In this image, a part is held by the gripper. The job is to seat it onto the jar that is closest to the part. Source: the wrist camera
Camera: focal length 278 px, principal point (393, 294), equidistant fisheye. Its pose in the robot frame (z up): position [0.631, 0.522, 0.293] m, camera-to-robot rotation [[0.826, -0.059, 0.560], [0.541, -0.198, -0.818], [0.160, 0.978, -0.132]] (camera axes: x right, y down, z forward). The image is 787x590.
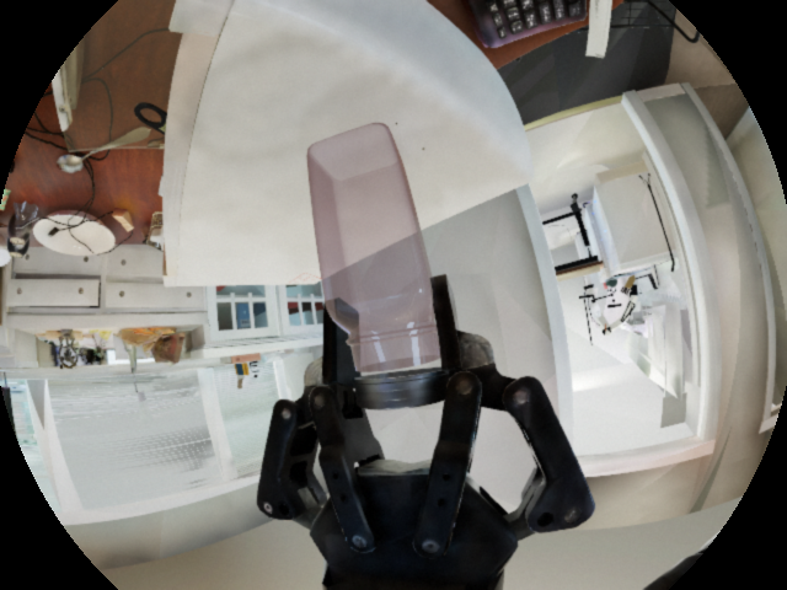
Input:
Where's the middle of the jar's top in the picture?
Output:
(399, 363)

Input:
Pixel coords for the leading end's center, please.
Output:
(401, 373)

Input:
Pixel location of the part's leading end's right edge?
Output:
(451, 366)

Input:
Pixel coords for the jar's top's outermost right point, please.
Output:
(442, 355)

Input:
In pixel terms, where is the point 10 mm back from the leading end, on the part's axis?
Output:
(404, 395)

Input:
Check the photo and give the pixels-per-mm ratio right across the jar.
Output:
2.4

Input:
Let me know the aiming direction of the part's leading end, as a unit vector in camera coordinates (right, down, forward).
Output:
[-0.12, -0.97, 0.22]

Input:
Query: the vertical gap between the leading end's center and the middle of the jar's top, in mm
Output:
4.6 mm

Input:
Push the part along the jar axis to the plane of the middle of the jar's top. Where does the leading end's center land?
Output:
(399, 362)

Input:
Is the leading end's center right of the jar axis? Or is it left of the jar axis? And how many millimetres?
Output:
Right, 0.2 mm

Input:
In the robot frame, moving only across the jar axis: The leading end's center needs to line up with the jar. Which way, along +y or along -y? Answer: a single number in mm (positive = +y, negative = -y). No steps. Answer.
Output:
1.3

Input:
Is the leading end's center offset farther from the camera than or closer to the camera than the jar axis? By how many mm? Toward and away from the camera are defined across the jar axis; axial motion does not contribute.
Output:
Hard to tell from this view: probably between 1.0 mm closer and 18.0 mm farther. A closer look or another angle would help.

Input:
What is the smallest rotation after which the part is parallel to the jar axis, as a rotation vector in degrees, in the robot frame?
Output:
[3, 5, 0]

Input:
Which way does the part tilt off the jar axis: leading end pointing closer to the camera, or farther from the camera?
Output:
Farther

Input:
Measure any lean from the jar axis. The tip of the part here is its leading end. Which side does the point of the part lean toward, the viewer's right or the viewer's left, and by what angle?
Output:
The viewer's right, 3°
